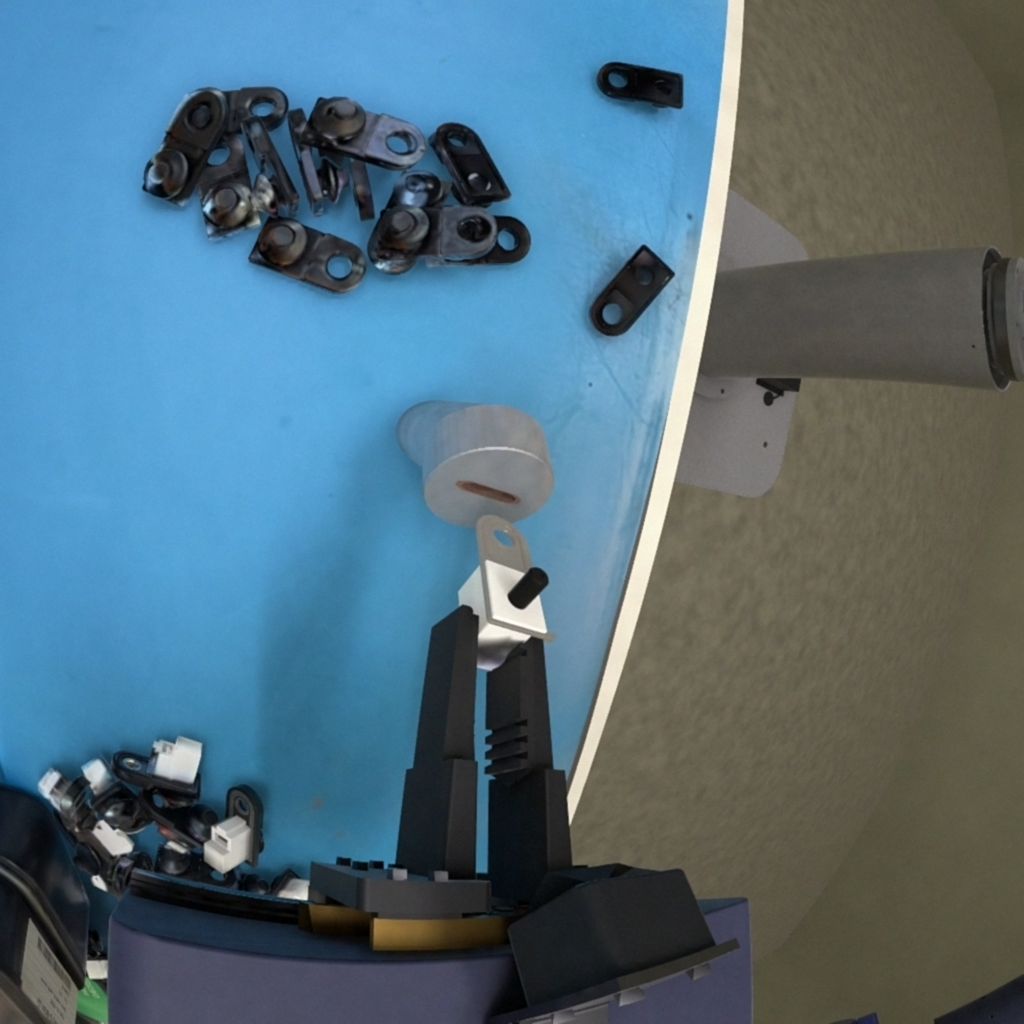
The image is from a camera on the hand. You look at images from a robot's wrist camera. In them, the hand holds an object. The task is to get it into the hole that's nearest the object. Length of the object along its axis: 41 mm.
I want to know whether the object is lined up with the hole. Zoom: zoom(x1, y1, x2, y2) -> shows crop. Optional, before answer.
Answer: zoom(360, 420, 640, 700)
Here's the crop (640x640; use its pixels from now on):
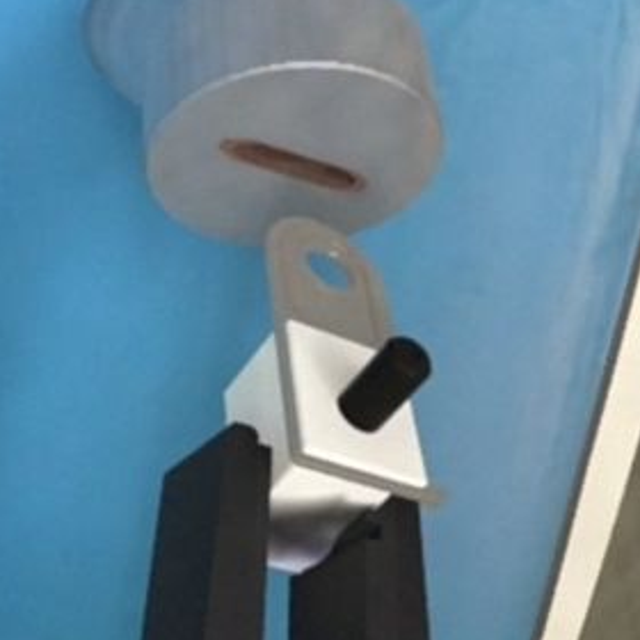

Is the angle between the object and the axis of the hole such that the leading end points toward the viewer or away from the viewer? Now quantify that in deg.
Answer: Away, 15.6°

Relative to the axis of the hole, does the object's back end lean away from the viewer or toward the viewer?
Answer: Toward

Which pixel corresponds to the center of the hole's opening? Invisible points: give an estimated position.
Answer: (295, 165)

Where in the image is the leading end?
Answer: (318, 224)

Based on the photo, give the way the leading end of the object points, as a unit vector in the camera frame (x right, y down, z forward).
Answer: [-0.13, -0.64, 0.76]

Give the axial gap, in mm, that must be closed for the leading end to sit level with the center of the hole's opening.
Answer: 9.7 mm

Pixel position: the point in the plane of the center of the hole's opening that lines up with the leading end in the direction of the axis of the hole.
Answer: (310, 163)
